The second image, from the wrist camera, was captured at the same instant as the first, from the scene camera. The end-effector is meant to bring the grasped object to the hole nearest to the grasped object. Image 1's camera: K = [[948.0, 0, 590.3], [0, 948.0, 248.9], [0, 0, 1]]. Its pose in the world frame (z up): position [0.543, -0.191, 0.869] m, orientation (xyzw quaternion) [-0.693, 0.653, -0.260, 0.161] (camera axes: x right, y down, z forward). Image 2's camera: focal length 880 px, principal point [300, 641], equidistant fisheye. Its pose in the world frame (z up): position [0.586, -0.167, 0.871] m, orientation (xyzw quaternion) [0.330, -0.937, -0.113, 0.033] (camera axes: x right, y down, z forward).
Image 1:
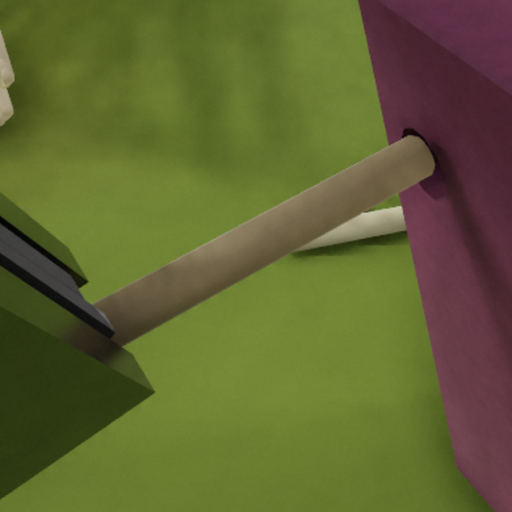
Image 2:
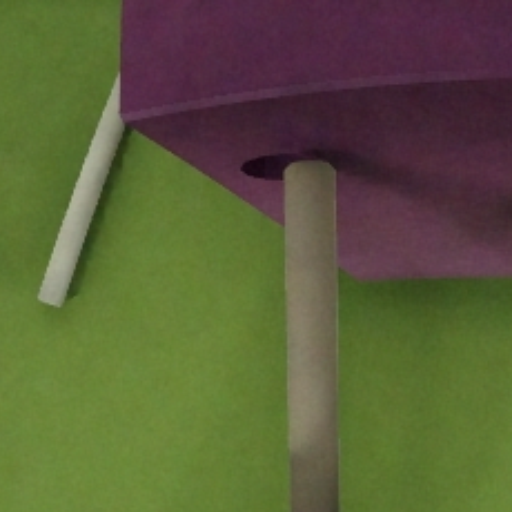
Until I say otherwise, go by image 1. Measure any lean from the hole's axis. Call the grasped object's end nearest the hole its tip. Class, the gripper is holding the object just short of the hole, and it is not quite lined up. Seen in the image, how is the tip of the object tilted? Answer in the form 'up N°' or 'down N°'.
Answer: up 3°
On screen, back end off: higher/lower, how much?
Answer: Lower, 3°
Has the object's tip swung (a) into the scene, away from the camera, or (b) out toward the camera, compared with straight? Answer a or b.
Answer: b
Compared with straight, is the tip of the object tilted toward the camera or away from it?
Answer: The tip is tilted 4° toward the camera.
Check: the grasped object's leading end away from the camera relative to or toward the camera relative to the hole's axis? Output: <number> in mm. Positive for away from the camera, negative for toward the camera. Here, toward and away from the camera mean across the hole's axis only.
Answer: -5.0
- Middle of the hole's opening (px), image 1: [424, 165]
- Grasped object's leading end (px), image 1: [425, 152]
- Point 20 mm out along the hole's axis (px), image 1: [234, 257]
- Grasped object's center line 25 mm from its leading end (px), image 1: [172, 289]
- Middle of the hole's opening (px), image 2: [286, 167]
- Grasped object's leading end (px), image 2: [309, 164]
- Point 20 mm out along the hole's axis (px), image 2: [291, 388]
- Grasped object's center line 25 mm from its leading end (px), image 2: [314, 459]
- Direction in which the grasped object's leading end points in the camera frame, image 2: [-0.02, -0.95, -0.32]
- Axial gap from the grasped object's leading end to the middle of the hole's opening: 1.2 mm
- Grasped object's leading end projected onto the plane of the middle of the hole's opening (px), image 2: [309, 151]
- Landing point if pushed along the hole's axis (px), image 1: [436, 147]
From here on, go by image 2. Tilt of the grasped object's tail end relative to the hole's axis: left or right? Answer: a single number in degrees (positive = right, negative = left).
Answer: 0
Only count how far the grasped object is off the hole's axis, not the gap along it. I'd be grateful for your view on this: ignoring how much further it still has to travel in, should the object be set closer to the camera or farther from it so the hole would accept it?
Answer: farther
